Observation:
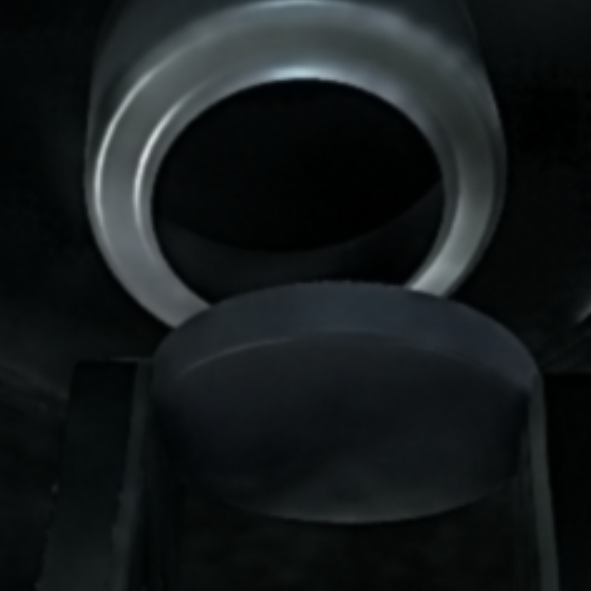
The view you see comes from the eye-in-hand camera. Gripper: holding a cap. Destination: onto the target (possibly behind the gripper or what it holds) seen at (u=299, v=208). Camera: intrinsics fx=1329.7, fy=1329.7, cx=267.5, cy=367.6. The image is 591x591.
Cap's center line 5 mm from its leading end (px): (341, 436)
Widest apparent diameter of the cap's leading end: 390 px
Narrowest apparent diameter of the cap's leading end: 198 px
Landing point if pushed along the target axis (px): (320, 221)
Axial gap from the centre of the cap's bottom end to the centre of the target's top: 27.0 mm
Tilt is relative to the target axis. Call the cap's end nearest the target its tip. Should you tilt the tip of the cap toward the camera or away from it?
away
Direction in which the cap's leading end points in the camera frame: [0.05, -0.86, 0.52]
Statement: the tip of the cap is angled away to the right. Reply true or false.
true
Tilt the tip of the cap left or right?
Left
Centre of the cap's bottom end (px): (342, 386)
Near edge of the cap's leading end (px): (320, 275)
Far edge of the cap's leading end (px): (358, 473)
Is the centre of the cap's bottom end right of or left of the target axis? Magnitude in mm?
Right, 2.0 mm
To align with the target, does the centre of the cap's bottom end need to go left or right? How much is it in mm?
Left, 2.0 mm
